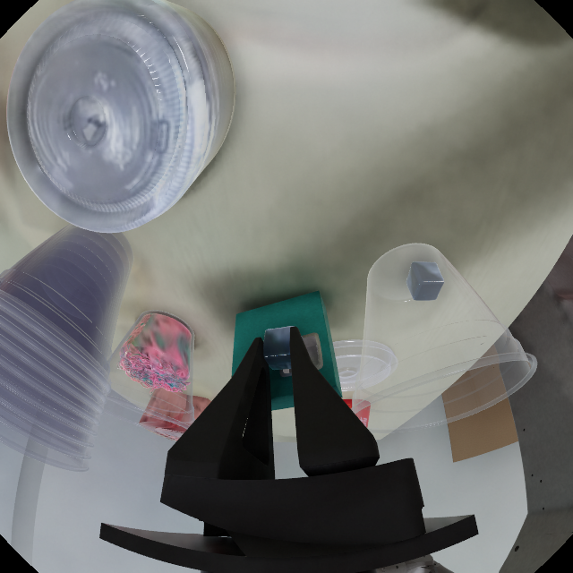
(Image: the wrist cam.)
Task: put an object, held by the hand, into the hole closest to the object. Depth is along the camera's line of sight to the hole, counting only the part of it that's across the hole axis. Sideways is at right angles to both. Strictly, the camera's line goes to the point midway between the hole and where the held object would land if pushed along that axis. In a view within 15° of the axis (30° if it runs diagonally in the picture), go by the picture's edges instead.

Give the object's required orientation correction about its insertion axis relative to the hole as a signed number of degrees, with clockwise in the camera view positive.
-8°
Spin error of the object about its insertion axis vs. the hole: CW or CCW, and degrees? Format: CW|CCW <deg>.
CW 8
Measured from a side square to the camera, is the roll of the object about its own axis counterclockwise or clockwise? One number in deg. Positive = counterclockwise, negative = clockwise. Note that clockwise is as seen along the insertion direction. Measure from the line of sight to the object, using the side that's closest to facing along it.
-35
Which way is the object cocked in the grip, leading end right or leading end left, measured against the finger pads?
right
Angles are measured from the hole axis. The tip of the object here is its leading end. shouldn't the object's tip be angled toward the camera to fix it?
yes
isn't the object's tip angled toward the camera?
no
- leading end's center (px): (288, 355)
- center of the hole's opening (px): (299, 354)
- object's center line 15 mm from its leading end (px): (279, 343)
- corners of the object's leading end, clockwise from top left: (274, 343), (304, 339), (304, 368), (272, 371)
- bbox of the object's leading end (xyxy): [272, 339, 304, 371]
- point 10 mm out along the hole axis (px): (294, 345)
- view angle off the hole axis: 33°
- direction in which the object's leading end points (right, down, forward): [0.31, 0.62, 0.72]
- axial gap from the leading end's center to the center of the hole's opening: 0.0026 m
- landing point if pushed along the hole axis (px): (290, 357)
